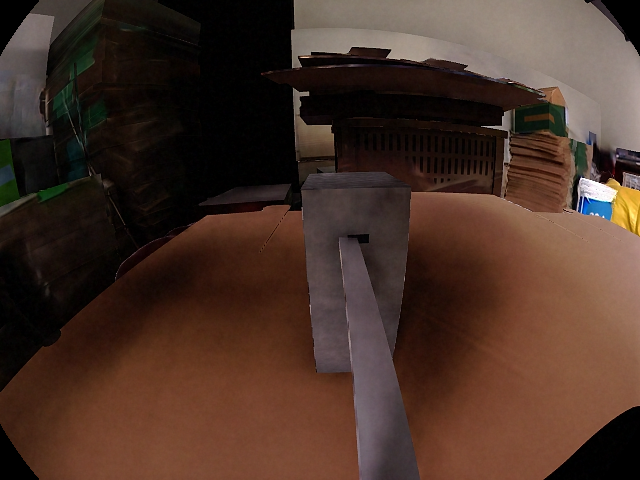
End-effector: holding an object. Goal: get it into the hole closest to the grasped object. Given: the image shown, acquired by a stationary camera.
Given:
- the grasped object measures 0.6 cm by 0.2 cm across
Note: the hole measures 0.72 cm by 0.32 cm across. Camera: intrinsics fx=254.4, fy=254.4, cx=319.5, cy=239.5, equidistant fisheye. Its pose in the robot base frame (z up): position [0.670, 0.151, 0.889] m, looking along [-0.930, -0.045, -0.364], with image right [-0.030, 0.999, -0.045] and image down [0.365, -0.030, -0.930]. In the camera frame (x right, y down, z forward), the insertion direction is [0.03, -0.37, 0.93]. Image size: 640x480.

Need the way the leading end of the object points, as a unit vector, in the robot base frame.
[-1.00, 0.00, -0.02]

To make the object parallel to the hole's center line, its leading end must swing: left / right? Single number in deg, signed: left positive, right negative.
-0.3

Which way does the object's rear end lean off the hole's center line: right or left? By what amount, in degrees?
Right, 0.3°

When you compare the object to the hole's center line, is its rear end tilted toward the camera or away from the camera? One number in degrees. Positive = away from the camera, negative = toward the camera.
-0.9

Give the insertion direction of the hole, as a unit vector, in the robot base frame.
[-1.00, 0.00, 0.00]

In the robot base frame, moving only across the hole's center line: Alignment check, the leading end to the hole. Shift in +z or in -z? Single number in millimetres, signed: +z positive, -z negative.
0

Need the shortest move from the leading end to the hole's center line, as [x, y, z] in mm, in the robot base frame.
[0.0, 3.5, 0.3]
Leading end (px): x=347, y=240
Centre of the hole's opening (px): x=358, y=239
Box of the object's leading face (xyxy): [338, 237, 357, 243]
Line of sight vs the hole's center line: 22.2°
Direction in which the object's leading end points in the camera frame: [0.03, -0.35, 0.94]

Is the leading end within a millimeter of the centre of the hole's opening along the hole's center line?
Yes
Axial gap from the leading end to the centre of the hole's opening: 0 mm
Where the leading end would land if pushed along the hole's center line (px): x=347, y=240
